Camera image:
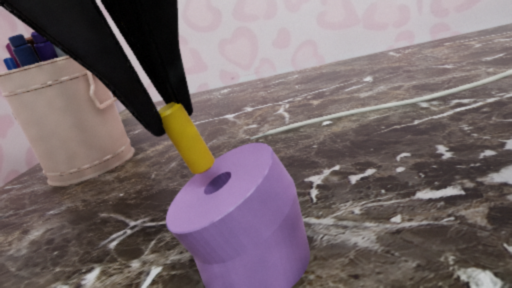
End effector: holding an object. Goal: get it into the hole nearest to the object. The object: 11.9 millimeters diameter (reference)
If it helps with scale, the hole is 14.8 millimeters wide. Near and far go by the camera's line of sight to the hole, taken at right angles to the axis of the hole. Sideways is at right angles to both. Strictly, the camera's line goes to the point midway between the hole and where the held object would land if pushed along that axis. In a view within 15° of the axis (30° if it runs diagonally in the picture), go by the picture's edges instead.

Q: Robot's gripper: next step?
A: Tilt the object's rear end 5.6 degrees left and 5.3 degrees farther from the camera, pivoting on its leading end. Shift the object 4 mm closer to the camera. Then slide it straight in.
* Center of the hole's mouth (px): (217, 182)
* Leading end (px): (204, 167)
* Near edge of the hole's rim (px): (221, 188)
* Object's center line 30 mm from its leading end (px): (169, 111)
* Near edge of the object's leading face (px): (207, 171)
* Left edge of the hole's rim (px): (204, 193)
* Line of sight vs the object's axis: 65.8 degrees
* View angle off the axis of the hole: 67.7 degrees
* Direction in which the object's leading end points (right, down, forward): [0.42, 0.80, 0.42]
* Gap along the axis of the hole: 8 mm
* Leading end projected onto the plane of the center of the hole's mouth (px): (214, 180)
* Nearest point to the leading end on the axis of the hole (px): (206, 169)
